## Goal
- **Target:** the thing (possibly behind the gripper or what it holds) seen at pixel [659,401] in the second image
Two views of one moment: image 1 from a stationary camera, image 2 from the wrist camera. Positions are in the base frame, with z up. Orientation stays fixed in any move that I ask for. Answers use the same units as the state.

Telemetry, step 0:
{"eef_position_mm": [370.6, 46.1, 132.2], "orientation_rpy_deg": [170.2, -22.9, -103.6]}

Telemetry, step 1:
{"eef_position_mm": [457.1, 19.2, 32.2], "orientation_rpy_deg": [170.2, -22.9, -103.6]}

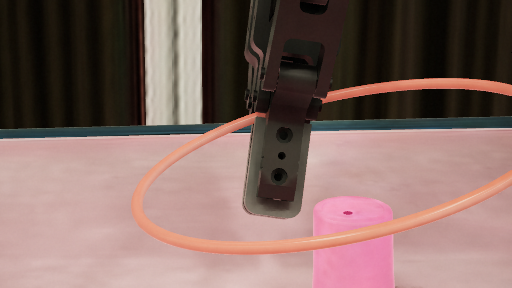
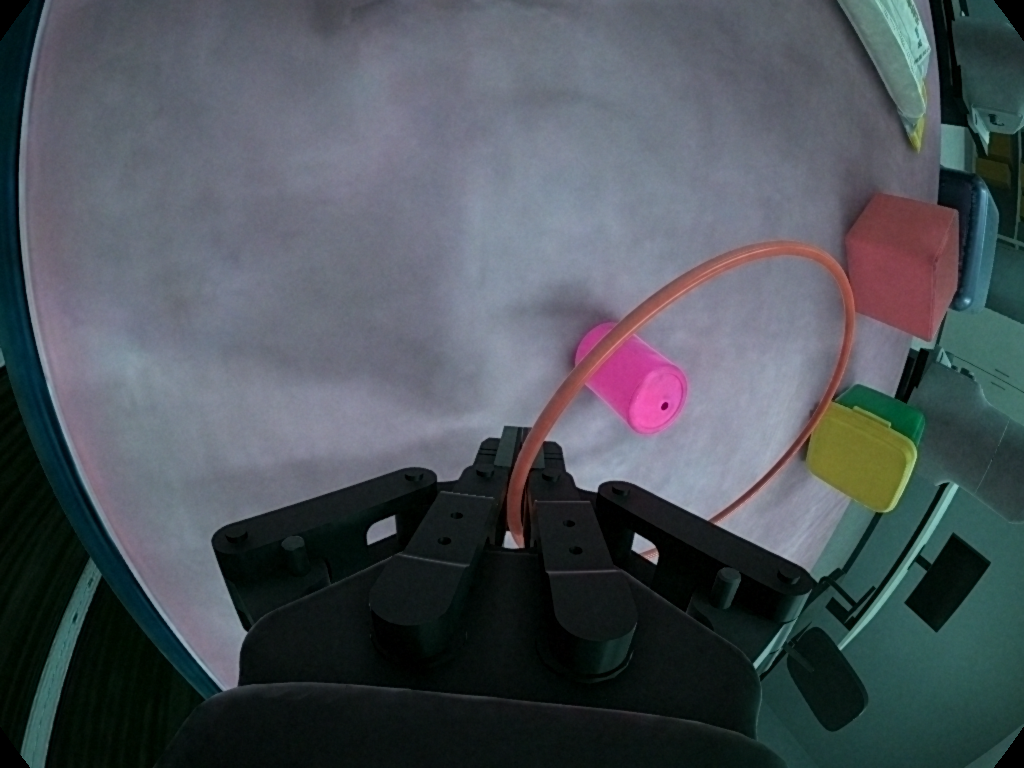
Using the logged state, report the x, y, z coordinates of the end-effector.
[457.1, 19.2, 32.2]
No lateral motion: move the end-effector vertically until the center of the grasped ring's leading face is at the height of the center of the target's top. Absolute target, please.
[457.1, 19.2, 11.3]
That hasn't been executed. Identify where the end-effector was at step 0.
[370.6, 46.1, 132.2]
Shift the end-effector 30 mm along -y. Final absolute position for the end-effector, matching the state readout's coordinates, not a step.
[457.1, -10.8, 32.2]
